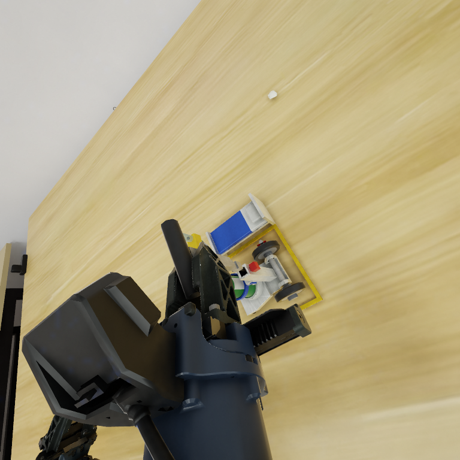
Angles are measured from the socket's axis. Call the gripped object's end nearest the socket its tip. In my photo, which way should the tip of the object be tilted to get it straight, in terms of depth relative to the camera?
Toward the camera
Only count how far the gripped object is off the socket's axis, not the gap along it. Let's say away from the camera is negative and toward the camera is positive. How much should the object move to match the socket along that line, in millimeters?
-5.4 mm
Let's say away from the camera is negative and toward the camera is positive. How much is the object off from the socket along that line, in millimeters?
+5.4 mm
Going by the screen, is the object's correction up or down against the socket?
The correction is down on the screen.
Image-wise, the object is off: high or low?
High
